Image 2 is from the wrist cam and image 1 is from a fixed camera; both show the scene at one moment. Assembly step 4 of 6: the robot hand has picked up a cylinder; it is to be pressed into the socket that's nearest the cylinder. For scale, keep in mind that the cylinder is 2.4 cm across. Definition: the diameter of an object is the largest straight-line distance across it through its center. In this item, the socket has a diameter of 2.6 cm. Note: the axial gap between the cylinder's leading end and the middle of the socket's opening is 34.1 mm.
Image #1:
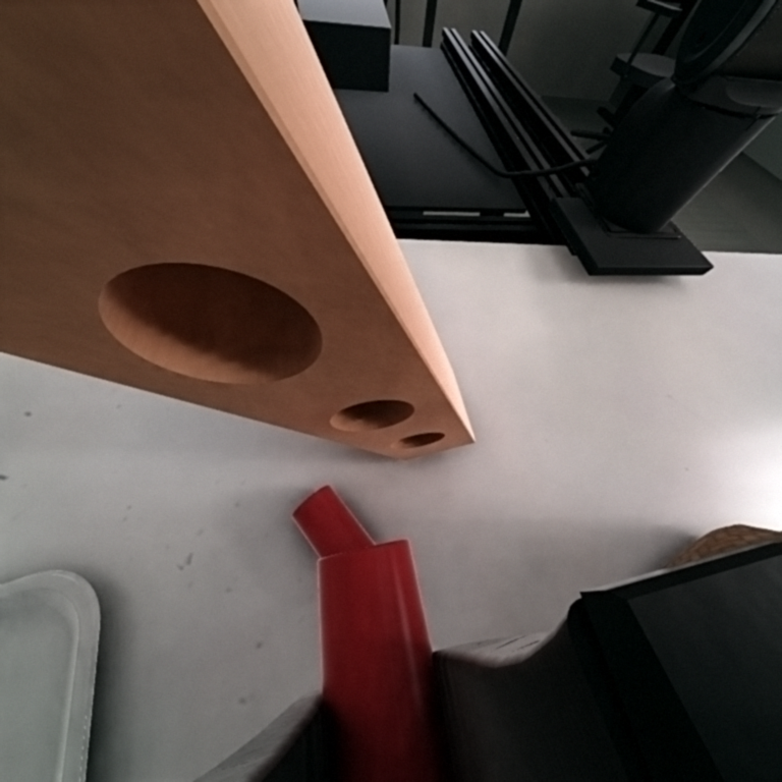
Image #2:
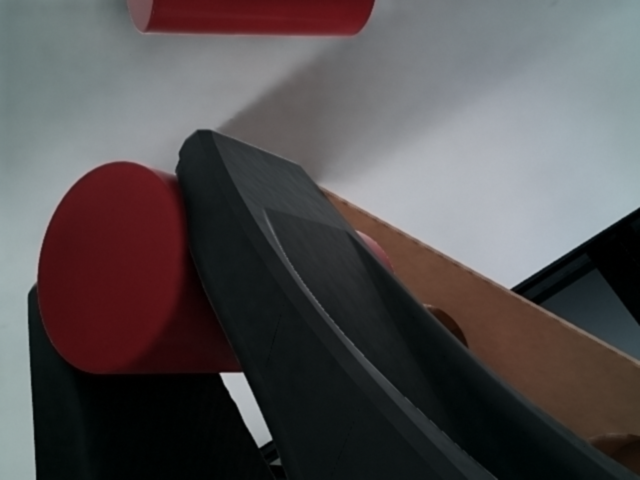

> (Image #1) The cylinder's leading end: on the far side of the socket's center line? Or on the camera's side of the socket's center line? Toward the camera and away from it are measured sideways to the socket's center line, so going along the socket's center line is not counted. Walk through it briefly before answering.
Image #1: leading end at x=364, y=548, socket at x=373, y=417
Image #2: leading end at x=335, y=298, socket at x=411, y=365
Let g be the gap along the axis, d the offset away from image #1's camera, and s the offset to the right in image #1
s ≈ -7.3 mm
In image #1 it looks 33.4 mm out along the axis: 0.94 g + 0.33 d + 0.02 s = 33.4
In image #2 it looks -8.0 mm across the axis (down is positive): -0.72 d + 0.69 s = -8.0
Solving: g = 34.2 mm, d = 4.1 mm
So: Far side
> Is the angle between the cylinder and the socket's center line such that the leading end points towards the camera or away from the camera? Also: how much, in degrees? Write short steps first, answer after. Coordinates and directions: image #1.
If it were straight, the cylinder would be seen about 96° from end-on
It's seen about 89° from end-on
Its rear end leans 96 - 89 = 7° towards the camera, so its leading end points away from the camera
So: Away, 7°
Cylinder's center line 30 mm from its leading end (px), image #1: x=386, y=721
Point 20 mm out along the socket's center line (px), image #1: x=383, y=485
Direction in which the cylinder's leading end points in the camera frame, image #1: [-0.20, -0.83, 0.52]
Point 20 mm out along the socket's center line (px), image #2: x=359, y=353
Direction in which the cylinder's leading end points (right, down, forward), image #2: [0.55, 0.15, 0.82]
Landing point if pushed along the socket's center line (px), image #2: x=429, y=329
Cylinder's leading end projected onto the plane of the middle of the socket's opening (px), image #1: x=350, y=425
